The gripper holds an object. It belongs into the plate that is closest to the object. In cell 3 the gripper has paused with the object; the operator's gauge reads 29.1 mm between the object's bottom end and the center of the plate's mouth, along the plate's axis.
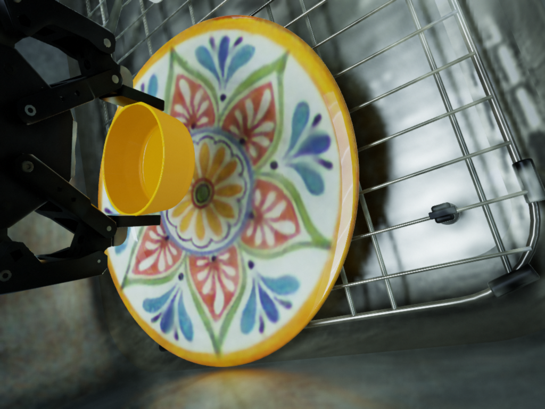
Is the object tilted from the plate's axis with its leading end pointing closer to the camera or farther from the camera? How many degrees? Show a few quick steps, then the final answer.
Leading end at [167, 164]
20 mm back along its center line: [141, 160]
If it were straight, that would be at [143, 160]
The difference has a component of 1.7 px farther from the camera
At about 0.95 px/mm, that's 1.7 / 0.95 = 1.8 mm
Its rear end leans asin(1.8 / 20) = 5° that way, so its leading end points closer to the camera
Answer: closer, 5°

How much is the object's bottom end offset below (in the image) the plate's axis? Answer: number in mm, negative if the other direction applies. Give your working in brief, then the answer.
Leading end at [167, 164], plate at [190, 185]
Gap along the axis ≈ 29.1 mm
Pushed straight in, it lands at [196, 169]
Its miss has a component of 16.9 px up in the image
Scale that way ≈ 1.27 px/mm
Offset = 16.9 / 1.27 = 13.3 mm
Answer: -13.3

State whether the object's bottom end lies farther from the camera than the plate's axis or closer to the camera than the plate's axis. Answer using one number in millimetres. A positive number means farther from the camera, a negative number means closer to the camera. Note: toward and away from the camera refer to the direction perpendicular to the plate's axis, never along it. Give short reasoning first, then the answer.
Leading end at [167, 164], plate at [190, 185]
Gap along the axis ≈ 29.1 mm
Pushed straight in, it lands at [196, 169]
Its miss has a component of 3.7 px closer to the camera
Scale that way ≈ 0.91 px/mm
Offset = 3.7 / 0.91 = 4.1 mm
Answer: -4.1

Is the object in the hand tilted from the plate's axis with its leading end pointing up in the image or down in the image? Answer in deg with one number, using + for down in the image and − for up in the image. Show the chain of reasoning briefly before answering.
Leading end at [167, 164]
20 mm back along its center line: [141, 160]
If it were straight, that would be at [143, 160]
The difference has a component of 0.6 px down in the image
At about 1.49 px/mm, that's 0.6 / 1.49 = 0.4 mm
Its rear end leans asin(0.4 / 20) = 1° that way, so its leading end points up in the image
Answer: -1

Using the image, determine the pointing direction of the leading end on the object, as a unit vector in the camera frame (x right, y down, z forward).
[0.62, 0.03, 0.78]

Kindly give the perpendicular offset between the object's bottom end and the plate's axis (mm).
14.0 mm
